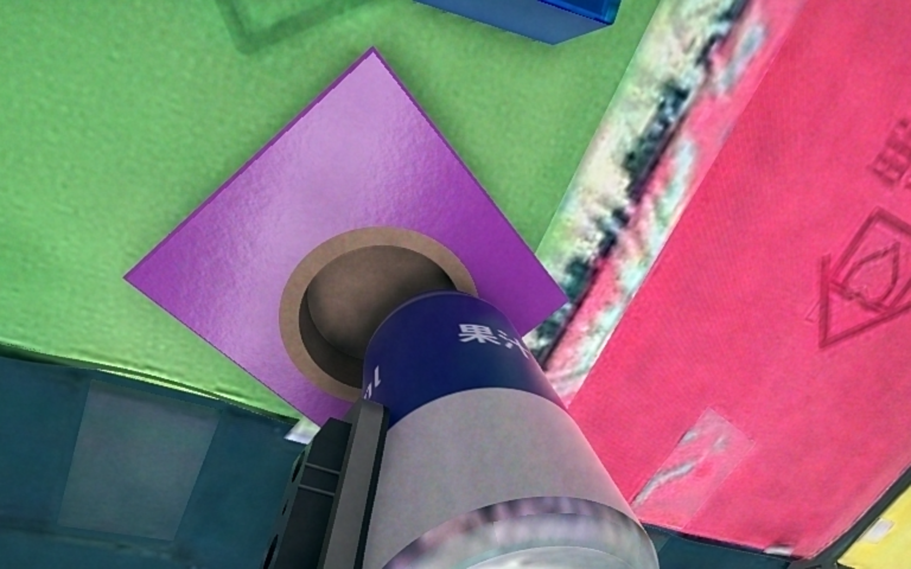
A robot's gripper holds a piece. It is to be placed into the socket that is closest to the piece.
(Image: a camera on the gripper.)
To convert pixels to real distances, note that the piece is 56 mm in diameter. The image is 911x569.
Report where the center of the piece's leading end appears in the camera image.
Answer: [440, 349]
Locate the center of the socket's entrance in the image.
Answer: [383, 322]
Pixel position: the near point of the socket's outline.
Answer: [369, 246]
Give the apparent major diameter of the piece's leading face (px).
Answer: 131 px
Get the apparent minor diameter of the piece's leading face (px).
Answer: 113 px
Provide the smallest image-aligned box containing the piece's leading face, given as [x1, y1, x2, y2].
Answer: [374, 289, 503, 403]
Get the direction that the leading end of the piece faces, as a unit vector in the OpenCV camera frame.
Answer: [-0.17, -0.36, 0.92]
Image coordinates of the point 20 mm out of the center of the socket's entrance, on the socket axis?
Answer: [384, 350]
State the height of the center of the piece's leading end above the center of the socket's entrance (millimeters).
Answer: 2.3 mm
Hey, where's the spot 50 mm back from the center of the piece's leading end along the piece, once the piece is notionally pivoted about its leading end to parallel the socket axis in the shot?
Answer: [464, 442]
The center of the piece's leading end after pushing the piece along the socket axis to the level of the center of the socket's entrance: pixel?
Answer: [439, 346]
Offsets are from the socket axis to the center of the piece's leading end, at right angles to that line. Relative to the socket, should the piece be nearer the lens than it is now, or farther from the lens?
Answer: Nearer
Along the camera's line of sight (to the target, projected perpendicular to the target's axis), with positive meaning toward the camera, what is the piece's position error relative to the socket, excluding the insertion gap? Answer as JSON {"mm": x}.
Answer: {"mm": -13.7}
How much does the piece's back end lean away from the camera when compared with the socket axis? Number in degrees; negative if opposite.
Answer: -0.4
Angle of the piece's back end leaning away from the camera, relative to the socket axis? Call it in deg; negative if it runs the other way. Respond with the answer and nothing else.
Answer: -0.4
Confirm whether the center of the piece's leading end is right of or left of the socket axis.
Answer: Right
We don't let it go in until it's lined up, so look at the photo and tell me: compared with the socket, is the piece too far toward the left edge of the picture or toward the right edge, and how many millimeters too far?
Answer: Toward the right edge, 19.2 mm
